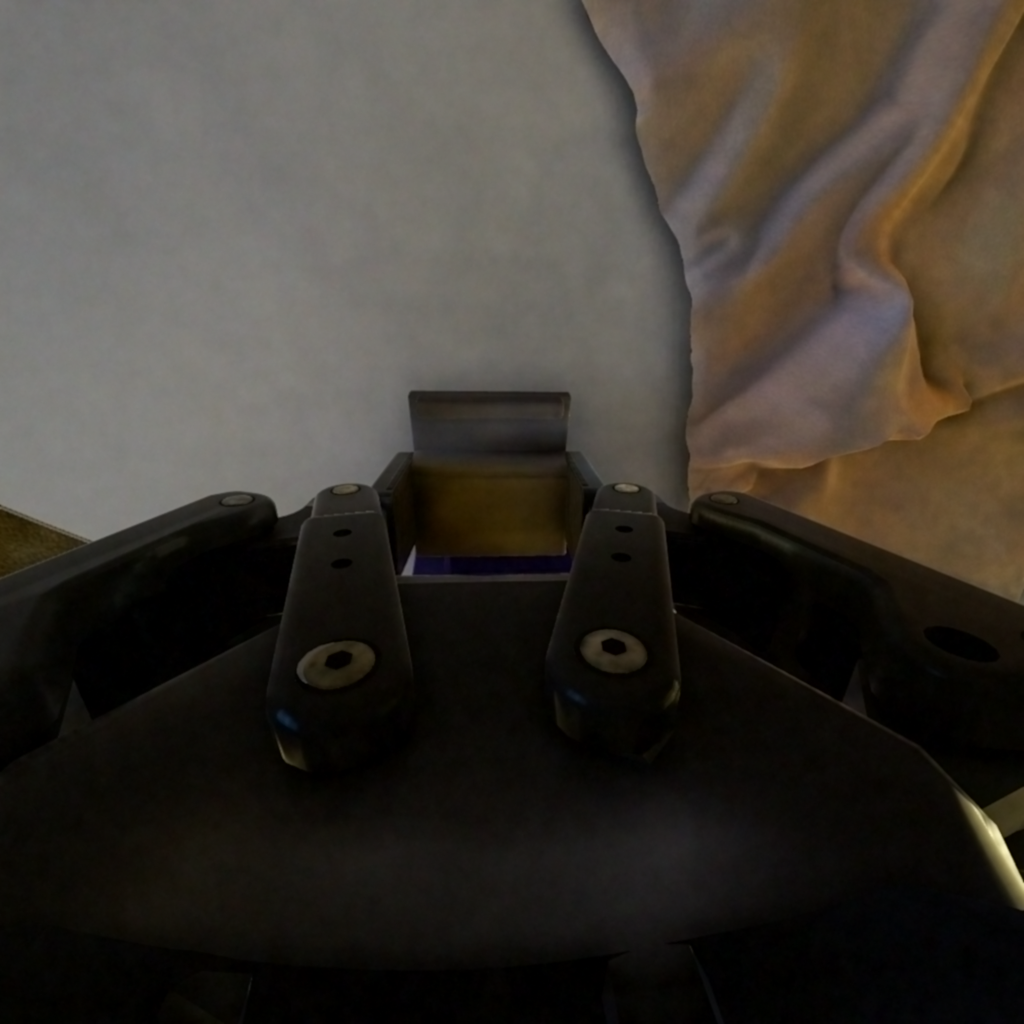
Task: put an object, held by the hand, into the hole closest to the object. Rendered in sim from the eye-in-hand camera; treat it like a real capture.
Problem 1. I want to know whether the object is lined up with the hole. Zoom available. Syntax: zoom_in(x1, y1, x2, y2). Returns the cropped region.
zoom_in(340, 400, 640, 700)
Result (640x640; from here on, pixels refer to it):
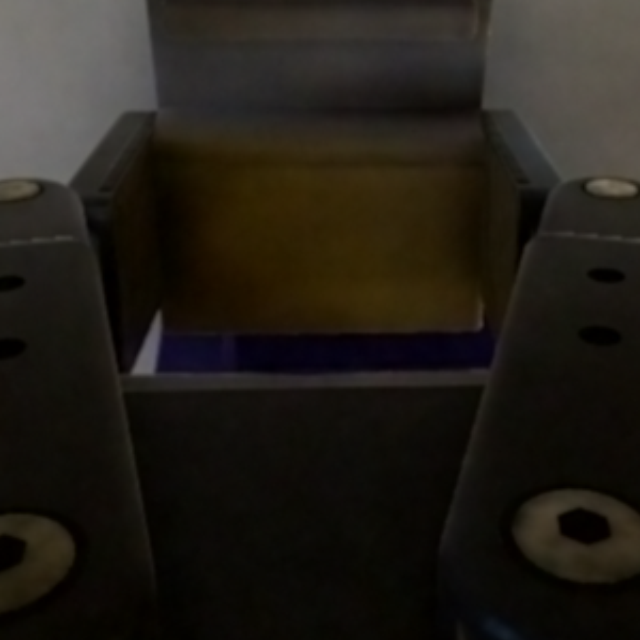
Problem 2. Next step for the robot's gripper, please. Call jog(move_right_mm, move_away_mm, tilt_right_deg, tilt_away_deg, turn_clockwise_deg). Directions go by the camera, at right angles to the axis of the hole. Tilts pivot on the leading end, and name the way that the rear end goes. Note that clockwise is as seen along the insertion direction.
jog(7.4, 2.0, -1, -5, 0)
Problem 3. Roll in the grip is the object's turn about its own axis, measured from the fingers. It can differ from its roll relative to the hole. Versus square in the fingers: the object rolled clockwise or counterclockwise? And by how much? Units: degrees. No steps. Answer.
counterclockwise, 1.0 deg
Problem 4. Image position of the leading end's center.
[321, 292]
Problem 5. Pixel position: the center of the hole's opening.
[371, 316]
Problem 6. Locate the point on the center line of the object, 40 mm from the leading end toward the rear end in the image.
[322, 28]
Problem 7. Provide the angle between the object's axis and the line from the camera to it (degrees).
51.4 deg
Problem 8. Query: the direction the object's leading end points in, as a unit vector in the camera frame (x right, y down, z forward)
[-0.03, 0.81, 0.58]
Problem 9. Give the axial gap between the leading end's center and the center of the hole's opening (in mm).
7 mm
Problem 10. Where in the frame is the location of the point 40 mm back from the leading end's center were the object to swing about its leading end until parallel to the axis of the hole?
[317, 43]
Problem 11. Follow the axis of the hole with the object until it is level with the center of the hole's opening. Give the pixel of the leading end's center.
[322, 325]
